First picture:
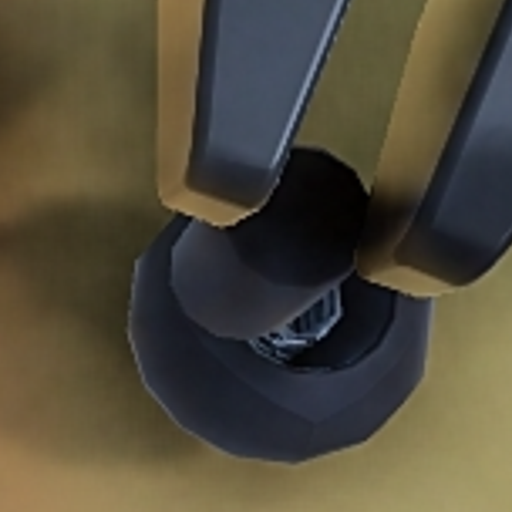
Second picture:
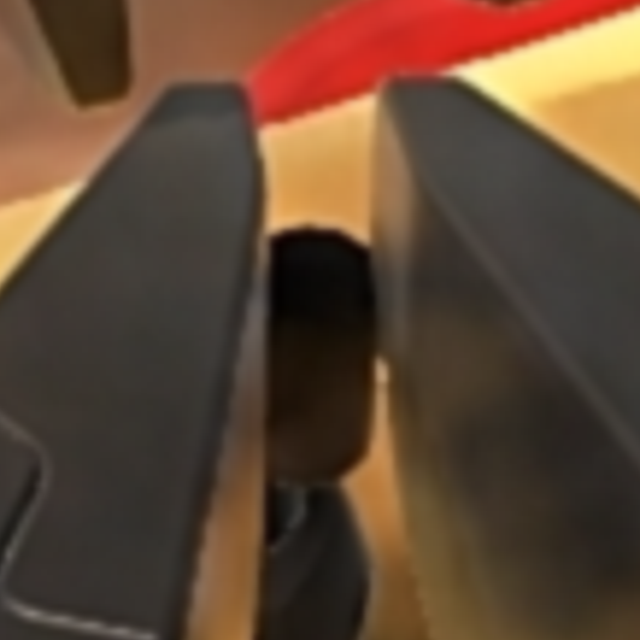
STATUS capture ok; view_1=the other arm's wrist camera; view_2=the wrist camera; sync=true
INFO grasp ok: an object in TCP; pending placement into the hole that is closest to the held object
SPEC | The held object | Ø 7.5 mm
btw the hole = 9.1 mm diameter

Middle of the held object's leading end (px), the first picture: [236, 275]
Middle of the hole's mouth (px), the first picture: [310, 290]
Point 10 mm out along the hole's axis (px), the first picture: [363, 250]
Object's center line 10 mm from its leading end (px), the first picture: [285, 227]
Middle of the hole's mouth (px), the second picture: [217, 493]
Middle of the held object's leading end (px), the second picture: [302, 439]
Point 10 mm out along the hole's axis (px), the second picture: [218, 362]
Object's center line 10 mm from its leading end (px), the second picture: [309, 308]
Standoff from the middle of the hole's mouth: 3 mm
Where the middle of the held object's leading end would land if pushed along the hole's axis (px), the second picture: [300, 471]
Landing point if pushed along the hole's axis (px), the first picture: [225, 285]
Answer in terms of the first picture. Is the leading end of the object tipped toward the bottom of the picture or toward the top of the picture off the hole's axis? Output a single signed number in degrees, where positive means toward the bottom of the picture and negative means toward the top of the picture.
2
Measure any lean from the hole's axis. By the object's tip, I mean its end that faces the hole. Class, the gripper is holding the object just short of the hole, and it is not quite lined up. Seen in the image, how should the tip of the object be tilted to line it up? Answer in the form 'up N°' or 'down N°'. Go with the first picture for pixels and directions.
up 2°
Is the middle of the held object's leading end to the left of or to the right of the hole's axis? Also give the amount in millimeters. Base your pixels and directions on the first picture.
5 mm left
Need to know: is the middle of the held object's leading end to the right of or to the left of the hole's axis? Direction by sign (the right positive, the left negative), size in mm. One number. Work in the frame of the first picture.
-5
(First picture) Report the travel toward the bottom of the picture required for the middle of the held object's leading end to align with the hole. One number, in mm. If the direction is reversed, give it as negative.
0
